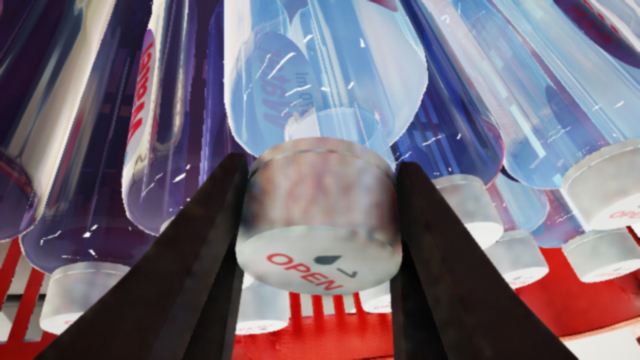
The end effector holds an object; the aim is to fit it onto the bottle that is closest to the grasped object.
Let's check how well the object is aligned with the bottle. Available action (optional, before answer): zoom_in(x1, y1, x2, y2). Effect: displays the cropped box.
zoom_in(140, 0, 430, 290)
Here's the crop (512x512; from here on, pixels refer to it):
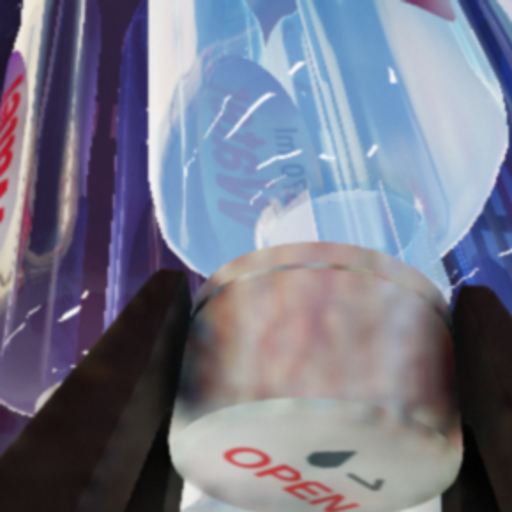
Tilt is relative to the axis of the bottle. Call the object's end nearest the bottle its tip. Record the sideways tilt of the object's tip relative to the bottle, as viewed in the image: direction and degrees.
Right, 10°
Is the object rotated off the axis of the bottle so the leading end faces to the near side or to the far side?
Far side
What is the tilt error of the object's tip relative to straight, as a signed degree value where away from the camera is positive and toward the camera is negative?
+3°
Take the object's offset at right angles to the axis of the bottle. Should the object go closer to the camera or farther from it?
Farther
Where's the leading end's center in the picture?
(321, 328)
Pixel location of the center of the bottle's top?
(361, 324)
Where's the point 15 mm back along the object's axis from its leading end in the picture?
(316, 437)
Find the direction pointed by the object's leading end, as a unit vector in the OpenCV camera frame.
[0.04, -0.80, 0.60]
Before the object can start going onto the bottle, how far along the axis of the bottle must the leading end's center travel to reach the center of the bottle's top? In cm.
0.6 cm
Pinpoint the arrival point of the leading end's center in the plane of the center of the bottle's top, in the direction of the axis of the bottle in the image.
(314, 293)
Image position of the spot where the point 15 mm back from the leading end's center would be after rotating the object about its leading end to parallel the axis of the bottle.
(341, 437)
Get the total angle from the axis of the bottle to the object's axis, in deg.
11°
